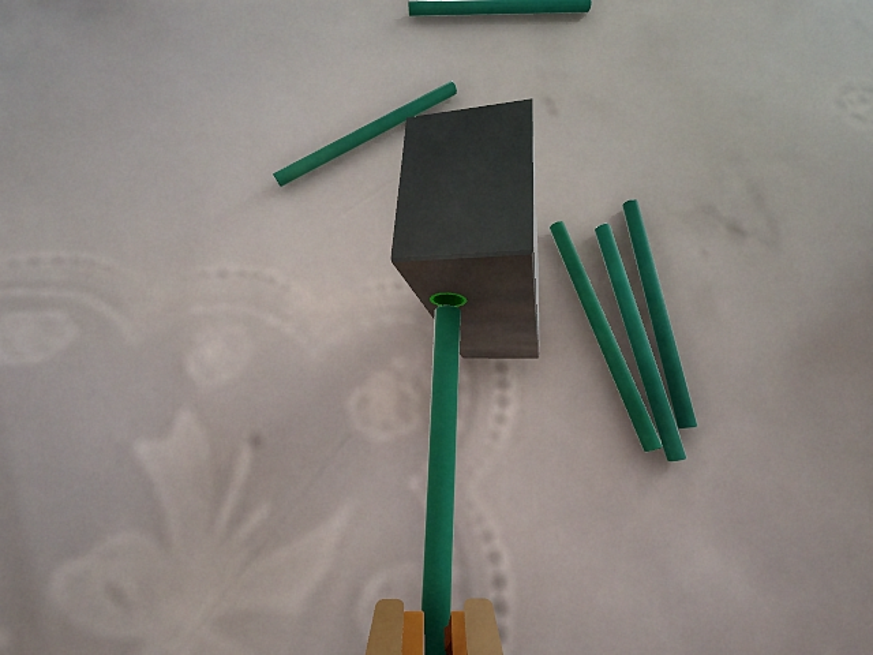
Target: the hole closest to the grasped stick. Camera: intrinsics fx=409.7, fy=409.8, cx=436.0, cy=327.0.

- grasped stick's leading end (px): (447, 308)
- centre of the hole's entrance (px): (448, 300)
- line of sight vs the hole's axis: 68.0 degrees
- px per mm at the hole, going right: 5.0
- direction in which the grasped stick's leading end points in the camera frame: [0.04, -0.97, 0.23]
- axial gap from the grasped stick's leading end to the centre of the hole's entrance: 1.9 mm
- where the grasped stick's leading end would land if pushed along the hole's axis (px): (448, 299)
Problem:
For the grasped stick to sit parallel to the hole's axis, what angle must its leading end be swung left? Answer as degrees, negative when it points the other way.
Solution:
-1.2
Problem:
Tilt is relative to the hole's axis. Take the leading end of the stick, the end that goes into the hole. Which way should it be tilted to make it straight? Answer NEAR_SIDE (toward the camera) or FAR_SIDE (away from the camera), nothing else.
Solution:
FAR_SIDE
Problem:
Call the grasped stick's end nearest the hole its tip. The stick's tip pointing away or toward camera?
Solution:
toward
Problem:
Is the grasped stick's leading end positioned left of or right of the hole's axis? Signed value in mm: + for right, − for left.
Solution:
0.0
